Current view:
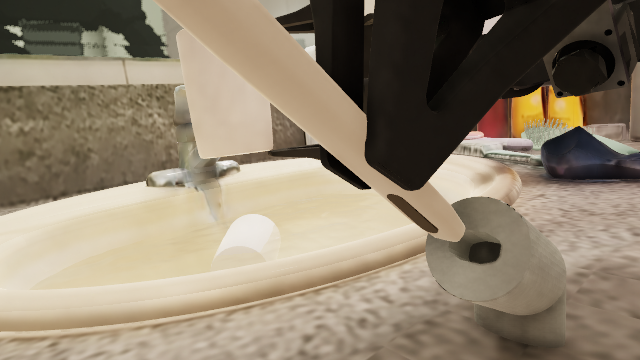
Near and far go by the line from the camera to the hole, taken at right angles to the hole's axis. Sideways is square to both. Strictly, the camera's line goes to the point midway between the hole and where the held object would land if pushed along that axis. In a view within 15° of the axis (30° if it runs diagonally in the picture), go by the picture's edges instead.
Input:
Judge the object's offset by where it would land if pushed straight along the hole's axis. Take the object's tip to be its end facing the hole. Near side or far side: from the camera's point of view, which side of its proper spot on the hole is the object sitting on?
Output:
Far side
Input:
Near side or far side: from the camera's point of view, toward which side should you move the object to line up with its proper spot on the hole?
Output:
Near side
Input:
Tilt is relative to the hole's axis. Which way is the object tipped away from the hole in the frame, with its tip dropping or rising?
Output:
dropping
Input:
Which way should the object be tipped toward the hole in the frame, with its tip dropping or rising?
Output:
rising
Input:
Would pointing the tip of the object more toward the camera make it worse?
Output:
Yes
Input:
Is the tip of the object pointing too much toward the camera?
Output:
Yes
